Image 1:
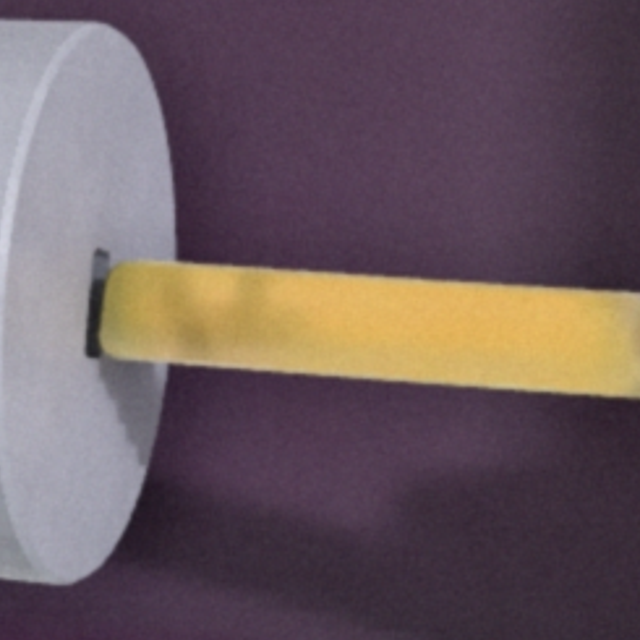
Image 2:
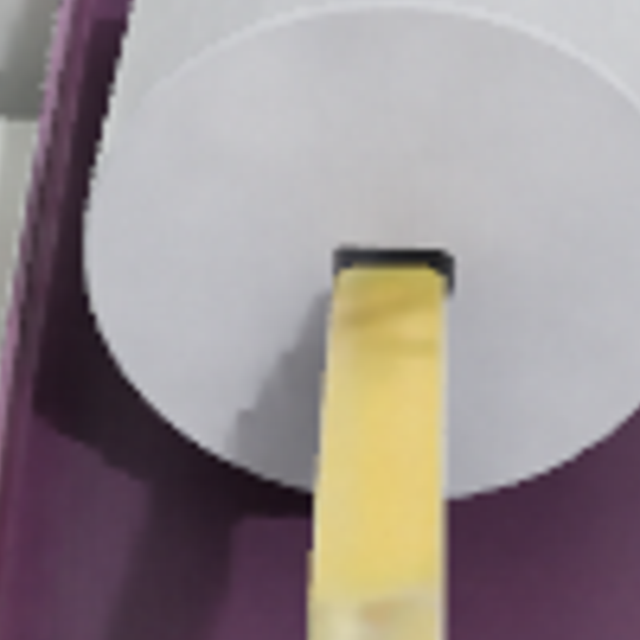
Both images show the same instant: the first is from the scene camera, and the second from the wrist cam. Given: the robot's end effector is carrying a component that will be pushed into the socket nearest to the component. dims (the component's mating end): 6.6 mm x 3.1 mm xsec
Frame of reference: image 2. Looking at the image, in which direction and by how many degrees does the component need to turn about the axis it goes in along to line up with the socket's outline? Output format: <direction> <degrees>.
clockwise 6.9

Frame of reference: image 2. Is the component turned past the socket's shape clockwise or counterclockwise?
counterclockwise

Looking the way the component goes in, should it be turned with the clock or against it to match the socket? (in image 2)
With it

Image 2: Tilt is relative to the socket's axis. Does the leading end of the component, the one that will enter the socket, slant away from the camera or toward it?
away

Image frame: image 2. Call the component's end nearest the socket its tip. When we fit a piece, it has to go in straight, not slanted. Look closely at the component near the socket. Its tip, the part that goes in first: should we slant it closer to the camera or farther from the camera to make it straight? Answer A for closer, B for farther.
A
